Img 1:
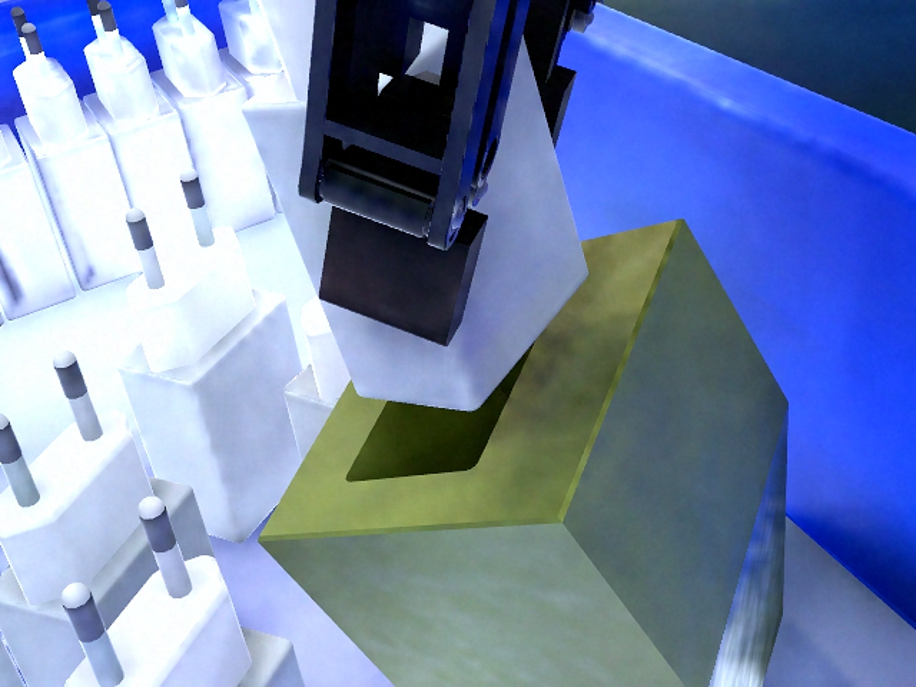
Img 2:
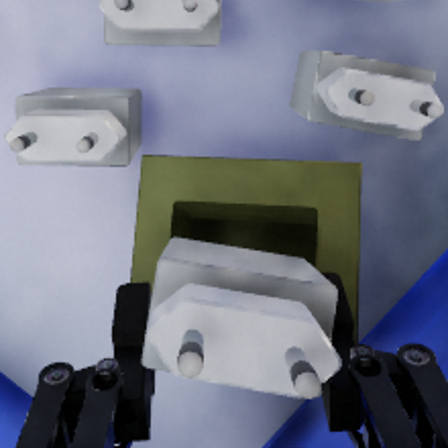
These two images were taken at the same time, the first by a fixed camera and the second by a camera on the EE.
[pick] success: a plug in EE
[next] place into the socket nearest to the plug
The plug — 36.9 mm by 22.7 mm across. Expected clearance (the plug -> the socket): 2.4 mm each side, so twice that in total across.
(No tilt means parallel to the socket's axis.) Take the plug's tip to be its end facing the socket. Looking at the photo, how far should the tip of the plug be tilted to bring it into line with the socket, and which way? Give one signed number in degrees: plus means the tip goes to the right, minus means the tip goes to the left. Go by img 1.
15°
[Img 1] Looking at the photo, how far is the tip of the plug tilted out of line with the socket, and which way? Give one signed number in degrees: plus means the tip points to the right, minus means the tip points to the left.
-15°
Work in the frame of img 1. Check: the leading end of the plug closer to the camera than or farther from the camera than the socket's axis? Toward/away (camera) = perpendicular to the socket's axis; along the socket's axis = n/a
Closer
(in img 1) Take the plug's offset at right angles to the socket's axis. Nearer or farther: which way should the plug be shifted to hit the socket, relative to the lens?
Farther
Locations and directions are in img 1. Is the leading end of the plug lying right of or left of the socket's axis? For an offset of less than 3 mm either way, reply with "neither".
Right
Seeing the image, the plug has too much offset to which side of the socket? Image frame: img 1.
The right
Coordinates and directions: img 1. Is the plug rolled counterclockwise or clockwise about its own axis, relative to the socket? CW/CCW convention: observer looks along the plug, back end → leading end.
Clockwise
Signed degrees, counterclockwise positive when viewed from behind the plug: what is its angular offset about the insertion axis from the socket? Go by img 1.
-6
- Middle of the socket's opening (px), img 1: (454, 380)
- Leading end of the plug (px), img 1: (477, 335)
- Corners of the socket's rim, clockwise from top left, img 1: (438, 308), (562, 282), (474, 469), (342, 482)
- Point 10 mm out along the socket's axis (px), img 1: (422, 338)
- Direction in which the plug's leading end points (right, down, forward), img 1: [0.28, 0.81, 0.51]
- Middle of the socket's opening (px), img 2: (241, 251)
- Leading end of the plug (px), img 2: (231, 289)
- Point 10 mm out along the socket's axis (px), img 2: (237, 247)
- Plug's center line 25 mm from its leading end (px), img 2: (235, 306)
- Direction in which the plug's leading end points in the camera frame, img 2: [0.05, 0.03, 1.00]
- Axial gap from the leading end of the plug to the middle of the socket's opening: 9.3 mm
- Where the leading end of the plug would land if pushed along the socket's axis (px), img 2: (235, 291)
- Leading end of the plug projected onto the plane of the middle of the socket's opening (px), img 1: (506, 376)
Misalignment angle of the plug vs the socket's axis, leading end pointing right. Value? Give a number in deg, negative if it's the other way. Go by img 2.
-8
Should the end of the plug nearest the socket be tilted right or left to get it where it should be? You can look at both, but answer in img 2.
right
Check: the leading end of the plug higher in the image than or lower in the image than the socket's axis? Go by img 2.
Lower
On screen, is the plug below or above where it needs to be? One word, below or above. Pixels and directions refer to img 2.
below
